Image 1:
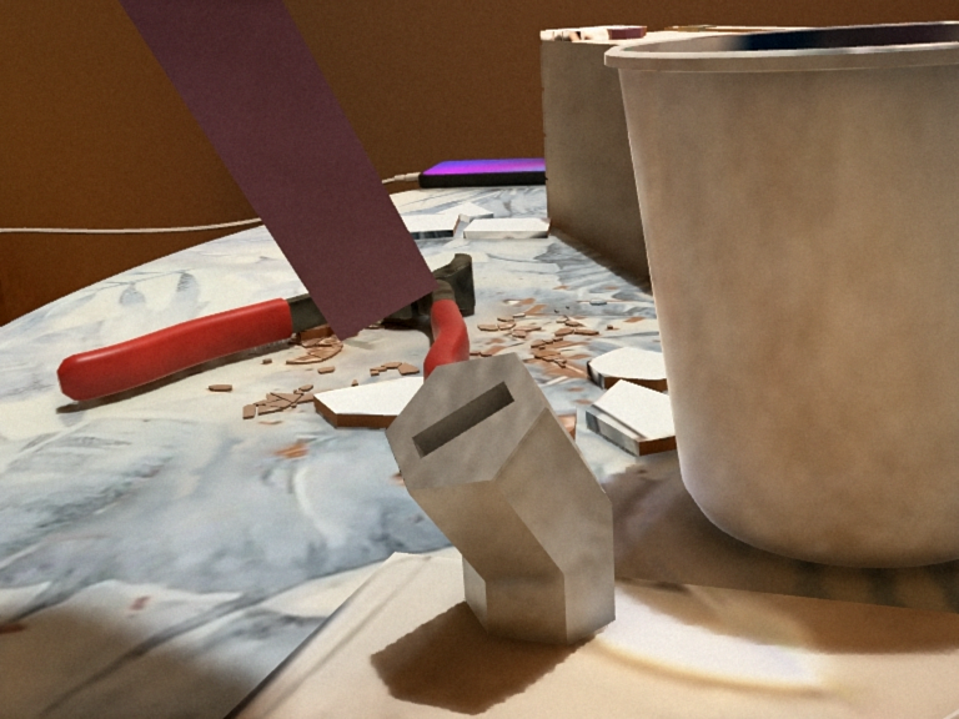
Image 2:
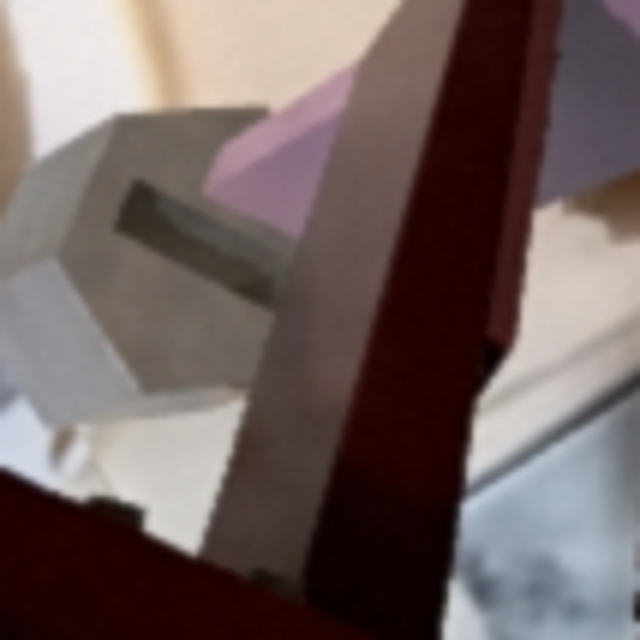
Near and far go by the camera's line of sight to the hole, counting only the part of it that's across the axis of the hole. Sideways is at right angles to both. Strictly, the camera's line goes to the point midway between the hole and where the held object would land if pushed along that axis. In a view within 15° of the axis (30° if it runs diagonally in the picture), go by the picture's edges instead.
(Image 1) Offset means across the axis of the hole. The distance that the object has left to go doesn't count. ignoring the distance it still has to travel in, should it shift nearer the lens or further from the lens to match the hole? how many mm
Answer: nearer the lens, 1.7 mm
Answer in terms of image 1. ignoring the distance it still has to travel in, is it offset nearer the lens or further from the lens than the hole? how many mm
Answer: further from the lens, 1.7 mm
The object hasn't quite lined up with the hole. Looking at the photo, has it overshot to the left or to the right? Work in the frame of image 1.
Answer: It has overshot to the right.
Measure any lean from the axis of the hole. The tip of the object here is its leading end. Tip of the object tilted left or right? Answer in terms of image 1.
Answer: Left
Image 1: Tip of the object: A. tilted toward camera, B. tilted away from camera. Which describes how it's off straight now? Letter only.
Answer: A
